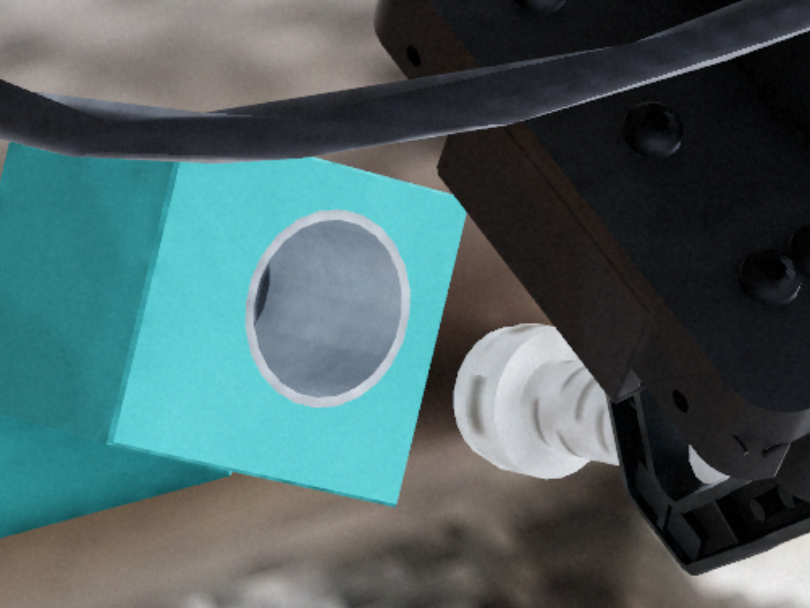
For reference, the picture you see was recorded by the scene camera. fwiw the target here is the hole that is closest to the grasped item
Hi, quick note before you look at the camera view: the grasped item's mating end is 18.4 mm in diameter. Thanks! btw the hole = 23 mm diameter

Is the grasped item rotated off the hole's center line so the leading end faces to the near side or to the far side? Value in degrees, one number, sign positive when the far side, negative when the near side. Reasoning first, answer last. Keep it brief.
If it were straight, the grasped item would be seen about 38° from end-on
It's seen about 38° from end-on
Its tail end leans 38 - 38 = 0°
So: 0
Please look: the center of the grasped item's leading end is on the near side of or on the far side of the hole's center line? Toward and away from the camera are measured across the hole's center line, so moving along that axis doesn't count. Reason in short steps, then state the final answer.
Leading end at (506, 394), hole at (328, 308)
Gap along the axis ≈ 33.3 mm
Pushed straight in, it lands at (354, 358)
Its miss has a component of 35.9 px to the far side
Scale that way ≈ 6.29 px/mm
Offset = 35.9 / 6.29 = 5.7 mm
So: Far side
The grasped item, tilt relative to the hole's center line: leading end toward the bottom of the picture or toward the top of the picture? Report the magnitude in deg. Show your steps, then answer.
Leading end at (506, 394)
20 mm back along its center line: (605, 414)
If it were straight, that would be at (604, 417)
The difference has a component of 3.4 px toward the top of the picture
At about 8.29 px/mm, that's 3.4 / 8.29 = 0.4 mm
Its tail end leans asin(0.4 / 20) = 1° that way, so its leading end points toward the bottom of the picture
So: 1° down
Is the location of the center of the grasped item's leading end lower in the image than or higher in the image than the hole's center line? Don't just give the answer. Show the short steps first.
Leading end at (506, 394), hole at (328, 308)
Gap along the axis ≈ 33.3 mm
Pushed straight in, it lands at (354, 358)
Its miss has a component of 42.3 px toward the bottom of the picture
Scale that way ≈ 7.72 px/mm
Offset = 42.3 / 7.72 = 5.5 mm
So: Lower
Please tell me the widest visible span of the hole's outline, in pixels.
180
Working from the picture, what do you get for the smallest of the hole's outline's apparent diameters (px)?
146
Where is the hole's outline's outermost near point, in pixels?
(256, 292)
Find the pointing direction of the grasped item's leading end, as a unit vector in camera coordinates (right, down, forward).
[-0.55, -0.13, 0.82]
